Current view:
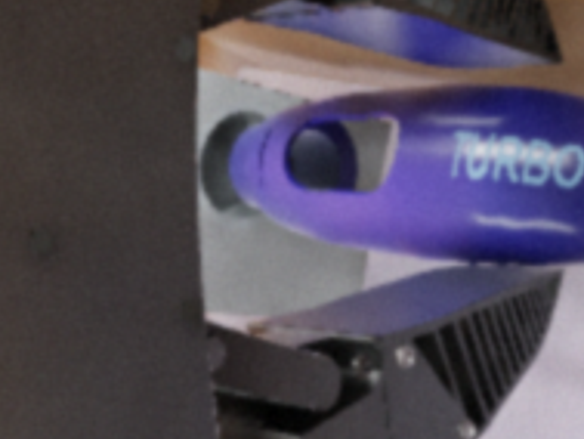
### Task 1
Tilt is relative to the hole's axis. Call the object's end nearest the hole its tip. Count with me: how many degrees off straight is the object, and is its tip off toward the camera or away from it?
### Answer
5.9 degrees, away from the camera.

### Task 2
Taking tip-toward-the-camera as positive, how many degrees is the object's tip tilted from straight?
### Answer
-5.9 degrees

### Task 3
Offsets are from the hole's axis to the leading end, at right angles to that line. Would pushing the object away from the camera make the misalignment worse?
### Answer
Yes

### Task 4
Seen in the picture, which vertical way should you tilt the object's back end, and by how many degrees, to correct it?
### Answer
Down, 5.3°

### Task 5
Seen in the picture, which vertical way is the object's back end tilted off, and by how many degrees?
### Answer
Up, 5.3°
